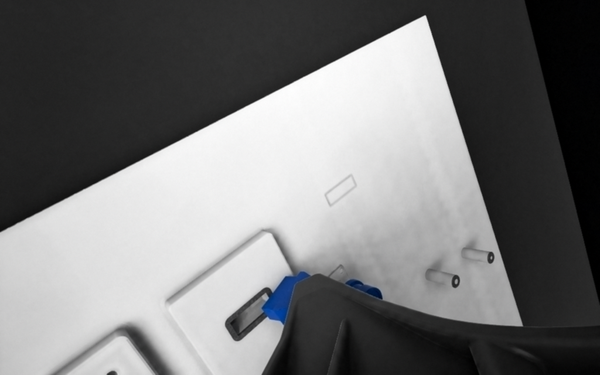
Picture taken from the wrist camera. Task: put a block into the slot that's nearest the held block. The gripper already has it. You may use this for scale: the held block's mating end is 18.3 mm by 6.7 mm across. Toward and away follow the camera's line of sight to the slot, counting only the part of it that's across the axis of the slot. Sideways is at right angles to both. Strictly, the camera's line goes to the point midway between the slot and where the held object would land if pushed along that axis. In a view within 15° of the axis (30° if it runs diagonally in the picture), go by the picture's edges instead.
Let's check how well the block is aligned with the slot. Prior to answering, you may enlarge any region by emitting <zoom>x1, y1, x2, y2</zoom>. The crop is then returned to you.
<zoom>220, 250, 340, 370</zoom>
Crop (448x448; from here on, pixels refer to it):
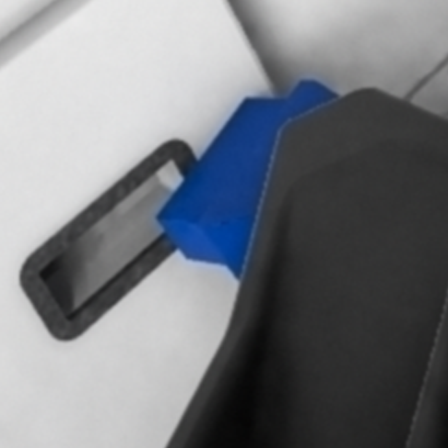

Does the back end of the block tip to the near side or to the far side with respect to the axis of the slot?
Far side

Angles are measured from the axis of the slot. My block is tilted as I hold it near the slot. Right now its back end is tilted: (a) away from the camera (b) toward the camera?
a

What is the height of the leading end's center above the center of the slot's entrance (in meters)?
0.0029

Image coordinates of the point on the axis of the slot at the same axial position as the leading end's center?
(134, 246)

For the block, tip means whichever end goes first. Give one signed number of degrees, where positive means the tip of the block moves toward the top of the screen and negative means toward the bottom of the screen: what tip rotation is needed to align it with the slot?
15

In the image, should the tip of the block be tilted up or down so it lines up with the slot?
up

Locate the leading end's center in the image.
(217, 175)

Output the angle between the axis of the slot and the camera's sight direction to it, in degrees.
33

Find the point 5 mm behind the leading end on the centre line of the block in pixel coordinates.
(246, 178)

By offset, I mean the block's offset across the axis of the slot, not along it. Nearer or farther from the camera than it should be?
farther

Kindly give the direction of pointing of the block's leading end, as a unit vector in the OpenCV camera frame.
[-0.69, 0.16, 0.71]

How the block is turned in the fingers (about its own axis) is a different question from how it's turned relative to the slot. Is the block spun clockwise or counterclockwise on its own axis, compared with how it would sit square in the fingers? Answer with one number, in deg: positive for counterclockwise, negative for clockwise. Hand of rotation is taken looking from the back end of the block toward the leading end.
-9

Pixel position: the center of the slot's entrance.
(122, 237)

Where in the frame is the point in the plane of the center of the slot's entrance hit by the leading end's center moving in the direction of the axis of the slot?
(204, 168)

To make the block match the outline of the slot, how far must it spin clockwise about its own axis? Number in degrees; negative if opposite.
+5

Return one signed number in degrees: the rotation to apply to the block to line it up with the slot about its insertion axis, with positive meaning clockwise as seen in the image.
5

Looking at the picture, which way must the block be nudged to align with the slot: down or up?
Down

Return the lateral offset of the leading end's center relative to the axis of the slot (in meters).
0.0121
